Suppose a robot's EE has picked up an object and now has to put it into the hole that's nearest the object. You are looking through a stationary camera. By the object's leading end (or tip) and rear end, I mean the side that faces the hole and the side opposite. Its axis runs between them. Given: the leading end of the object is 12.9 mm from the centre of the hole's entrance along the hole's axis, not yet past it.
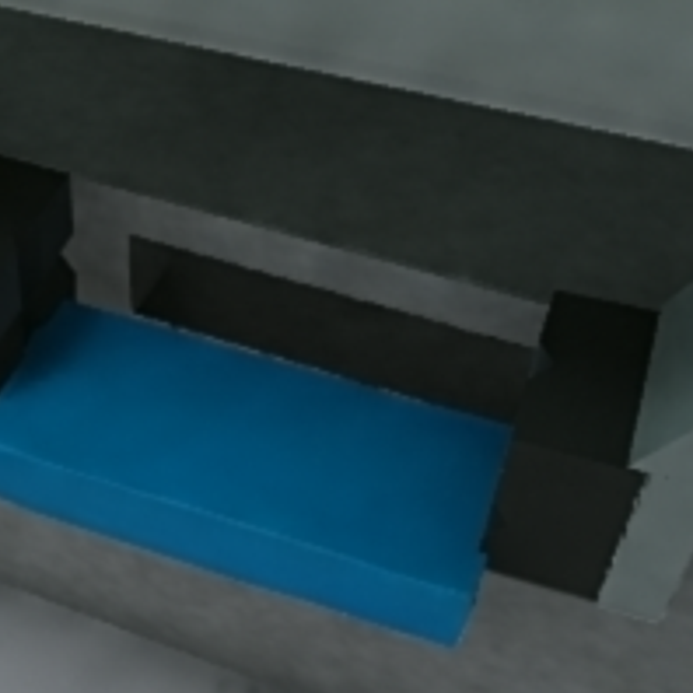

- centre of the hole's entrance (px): x=345, y=337
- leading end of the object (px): x=278, y=387
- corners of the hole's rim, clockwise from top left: x=127, y=233, x=598, y=366, x=573, y=446, x=130, y=312
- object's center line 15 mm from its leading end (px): x=222, y=501
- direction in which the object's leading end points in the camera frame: [0.37, -0.66, 0.65]
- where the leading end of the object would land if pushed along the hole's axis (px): x=328, y=303
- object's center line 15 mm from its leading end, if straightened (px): x=211, y=500
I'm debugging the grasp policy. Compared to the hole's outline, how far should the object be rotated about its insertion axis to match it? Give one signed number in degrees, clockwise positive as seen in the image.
-2°
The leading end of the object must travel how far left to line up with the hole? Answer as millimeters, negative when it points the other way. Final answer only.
-3.1
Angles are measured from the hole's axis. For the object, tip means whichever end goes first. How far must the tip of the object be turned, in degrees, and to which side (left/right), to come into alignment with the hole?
3 degrees, right
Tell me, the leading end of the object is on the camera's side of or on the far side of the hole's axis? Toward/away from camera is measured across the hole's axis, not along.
camera's side
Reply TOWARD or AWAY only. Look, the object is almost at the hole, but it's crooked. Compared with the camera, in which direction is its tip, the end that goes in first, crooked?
AWAY
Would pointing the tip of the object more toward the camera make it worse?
No
